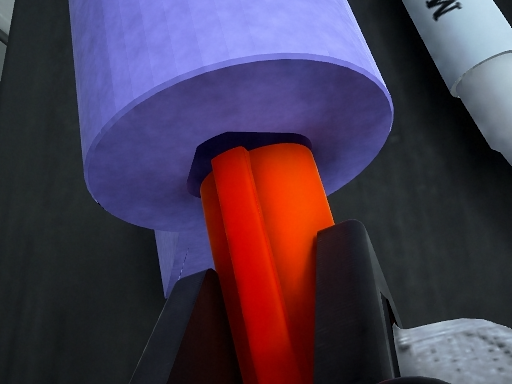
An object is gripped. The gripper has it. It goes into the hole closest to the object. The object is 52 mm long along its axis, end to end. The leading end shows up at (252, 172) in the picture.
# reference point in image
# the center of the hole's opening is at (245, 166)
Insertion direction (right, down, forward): [-0.23, -0.87, 0.44]
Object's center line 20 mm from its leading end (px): (278, 272)
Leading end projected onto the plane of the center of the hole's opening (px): (252, 169)
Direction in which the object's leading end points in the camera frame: [-0.21, -0.86, 0.47]
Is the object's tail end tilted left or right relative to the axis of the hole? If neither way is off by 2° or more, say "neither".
neither
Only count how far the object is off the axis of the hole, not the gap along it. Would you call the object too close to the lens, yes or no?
No
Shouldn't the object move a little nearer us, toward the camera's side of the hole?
Yes
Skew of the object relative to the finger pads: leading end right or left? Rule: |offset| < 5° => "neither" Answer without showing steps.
neither
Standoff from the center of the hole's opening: 0.7 mm
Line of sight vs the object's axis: 60°
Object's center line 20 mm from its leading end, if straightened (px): (280, 273)
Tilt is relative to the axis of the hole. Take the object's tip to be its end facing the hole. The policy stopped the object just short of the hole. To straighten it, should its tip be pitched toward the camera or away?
Its tip should be pitched toward the camera.
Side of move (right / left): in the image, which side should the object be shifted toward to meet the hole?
Left
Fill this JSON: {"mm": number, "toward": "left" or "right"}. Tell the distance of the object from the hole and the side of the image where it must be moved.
{"mm": 1.0, "toward": "left"}
